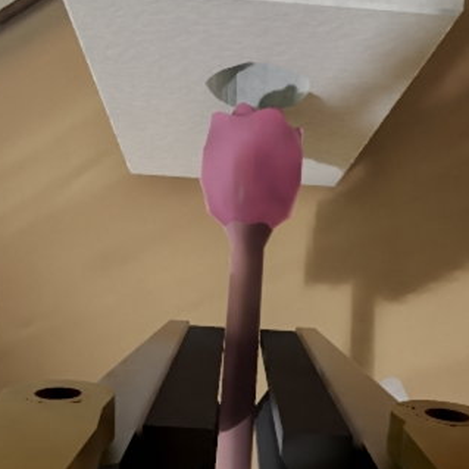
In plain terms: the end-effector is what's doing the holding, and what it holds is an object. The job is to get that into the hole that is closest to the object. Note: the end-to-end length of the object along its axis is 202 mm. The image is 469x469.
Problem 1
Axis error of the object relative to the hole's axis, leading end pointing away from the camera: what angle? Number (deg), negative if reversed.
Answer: 0
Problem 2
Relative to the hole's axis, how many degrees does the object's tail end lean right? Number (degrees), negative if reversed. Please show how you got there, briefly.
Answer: Leading end at [255, 115]
50 mm back along its center line: [240, 365]
If it were straight, that would be at [244, 365]
The difference has a component of 3.9 px left
At about 4.87 px/mm, that's 3.9 / 4.87 = 0.8 mm
Its tail end leans asin(0.8 / 50) = 1° that way, so its leading end points right
=> -1
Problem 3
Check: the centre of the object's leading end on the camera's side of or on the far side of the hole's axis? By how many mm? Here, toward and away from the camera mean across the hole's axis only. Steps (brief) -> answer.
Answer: Leading end at [255, 115], hole at [258, 88]
Gap along the axis ≈ 6.7 mm
Pushed straight in, it lands at [257, 81]
Its miss has a component of 7.3 px towards the camera
Scale that way ≈ 2.28 px/mm
Offset = 7.3 / 2.28 = 3.2 mm
=> 3.2 mm to the camera's side
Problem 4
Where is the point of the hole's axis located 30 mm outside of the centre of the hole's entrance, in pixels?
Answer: [251, 237]
